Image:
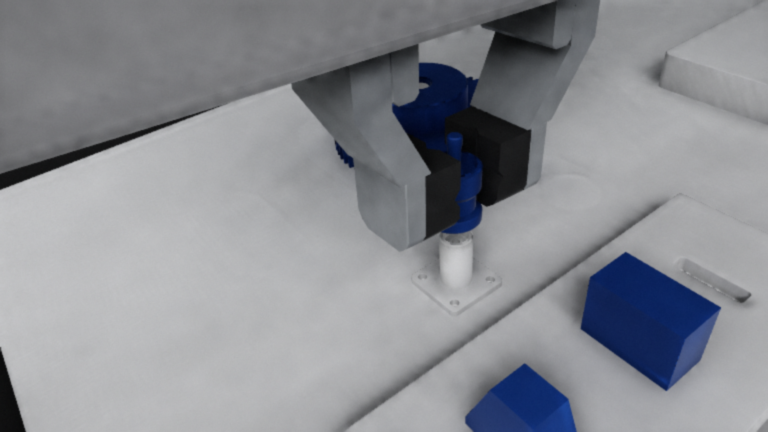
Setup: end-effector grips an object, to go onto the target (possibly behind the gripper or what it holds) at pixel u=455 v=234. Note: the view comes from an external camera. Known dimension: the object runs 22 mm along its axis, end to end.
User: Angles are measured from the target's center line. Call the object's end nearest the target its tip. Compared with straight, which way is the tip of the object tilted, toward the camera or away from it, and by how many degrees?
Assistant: Toward the camera, 3°
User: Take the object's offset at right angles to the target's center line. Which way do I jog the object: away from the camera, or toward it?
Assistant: away
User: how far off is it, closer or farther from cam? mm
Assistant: closer, 2.4 mm
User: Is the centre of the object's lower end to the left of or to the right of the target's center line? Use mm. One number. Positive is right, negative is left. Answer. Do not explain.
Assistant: -0.8
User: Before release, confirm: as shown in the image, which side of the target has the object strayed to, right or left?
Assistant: Left
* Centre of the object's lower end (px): (452, 217)
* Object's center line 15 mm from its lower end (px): (453, 162)
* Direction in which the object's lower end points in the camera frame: [0.04, 0.81, 0.58]
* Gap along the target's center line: 7.4 mm
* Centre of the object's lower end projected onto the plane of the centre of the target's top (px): (452, 241)
